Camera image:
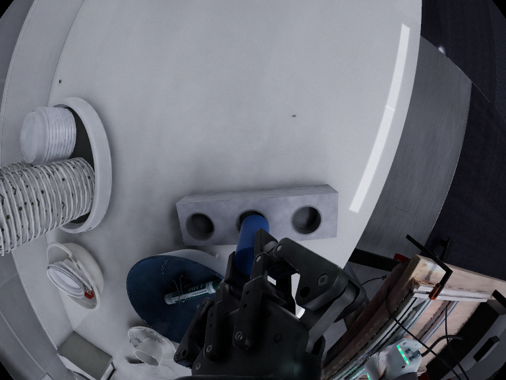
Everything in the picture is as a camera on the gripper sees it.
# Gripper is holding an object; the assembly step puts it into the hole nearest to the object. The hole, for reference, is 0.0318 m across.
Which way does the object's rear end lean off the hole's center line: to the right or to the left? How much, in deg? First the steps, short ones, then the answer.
Leading end at (255, 227)
50 mm back along its center line: (252, 254)
If it were straight, that would be at (252, 250)
The difference has a component of 1.2 px to the right
At about 1.17 px/mm, that's 1.2 / 1.17 = 1.0 mm
Its rear end leans asin(1.0 / 50) = 1° that way, so its leading end points to the left
Answer: Right, 1°
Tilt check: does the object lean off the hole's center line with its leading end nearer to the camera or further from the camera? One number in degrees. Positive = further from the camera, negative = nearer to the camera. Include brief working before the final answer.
Leading end at (255, 227)
50 mm back along its center line: (252, 254)
If it were straight, that would be at (252, 250)
The difference has a component of 4.1 px further from the camera
At about 0.99 px/mm, that's 4.1 / 0.99 = 4.1 mm
Its rear end leans asin(4.1 / 50) = 5° that way, so its leading end points nearer to the camera
Answer: -5
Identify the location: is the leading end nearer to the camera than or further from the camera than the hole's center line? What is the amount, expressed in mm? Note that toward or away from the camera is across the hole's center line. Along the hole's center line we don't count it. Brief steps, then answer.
Leading end at (255, 227), hole at (251, 224)
Gap along the axis ≈ 1.3 mm
Pushed straight in, it lands at (255, 226)
Its miss has a component of 1.5 px further from the camera
Scale that way ≈ 0.85 px/mm
Offset = 1.5 / 0.85 = 1.8 mm
Answer: Further, 1.8 mm
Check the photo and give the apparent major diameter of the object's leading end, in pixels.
28 px
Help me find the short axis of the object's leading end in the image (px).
24 px
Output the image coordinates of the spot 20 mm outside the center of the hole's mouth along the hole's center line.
(250, 232)
